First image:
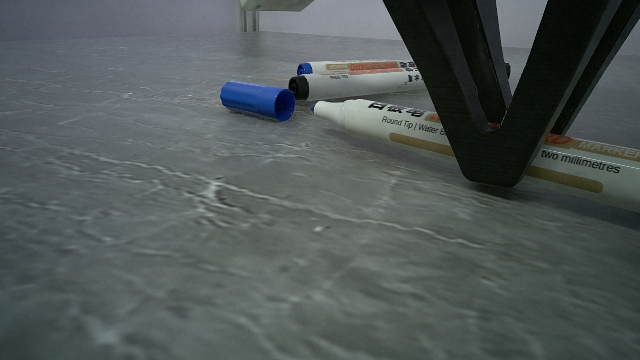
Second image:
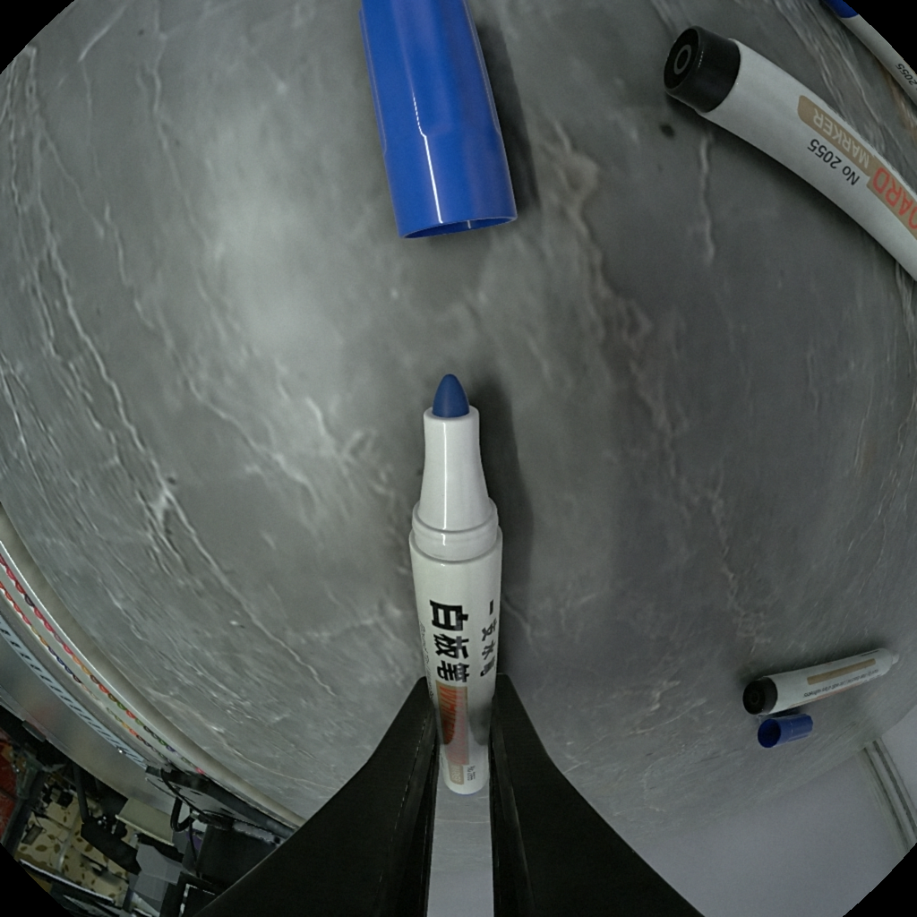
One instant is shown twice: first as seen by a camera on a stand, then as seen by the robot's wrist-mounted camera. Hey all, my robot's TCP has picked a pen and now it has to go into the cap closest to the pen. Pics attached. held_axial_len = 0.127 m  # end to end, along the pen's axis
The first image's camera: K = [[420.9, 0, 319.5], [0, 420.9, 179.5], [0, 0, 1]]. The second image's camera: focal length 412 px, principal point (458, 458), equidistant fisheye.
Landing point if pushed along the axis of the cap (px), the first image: (278, 101)
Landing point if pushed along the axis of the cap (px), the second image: (422, 232)
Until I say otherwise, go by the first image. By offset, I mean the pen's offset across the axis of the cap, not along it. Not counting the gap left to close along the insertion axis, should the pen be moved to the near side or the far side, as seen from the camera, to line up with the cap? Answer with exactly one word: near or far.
far
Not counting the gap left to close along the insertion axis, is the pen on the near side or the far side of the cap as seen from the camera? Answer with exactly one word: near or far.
near
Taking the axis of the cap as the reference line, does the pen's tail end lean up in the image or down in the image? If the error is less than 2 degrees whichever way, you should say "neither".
neither
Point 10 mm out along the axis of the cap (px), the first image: (303, 108)
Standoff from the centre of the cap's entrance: 17.3 mm
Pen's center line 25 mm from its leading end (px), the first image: (359, 118)
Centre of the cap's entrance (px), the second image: (458, 227)
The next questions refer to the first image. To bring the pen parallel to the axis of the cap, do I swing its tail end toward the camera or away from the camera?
Away
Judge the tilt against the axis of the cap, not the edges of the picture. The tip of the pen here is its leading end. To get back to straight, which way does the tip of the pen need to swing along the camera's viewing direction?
Toward the camera
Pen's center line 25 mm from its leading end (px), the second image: (455, 541)
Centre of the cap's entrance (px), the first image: (284, 105)
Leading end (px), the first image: (311, 107)
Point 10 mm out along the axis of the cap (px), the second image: (472, 307)
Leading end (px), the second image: (449, 373)
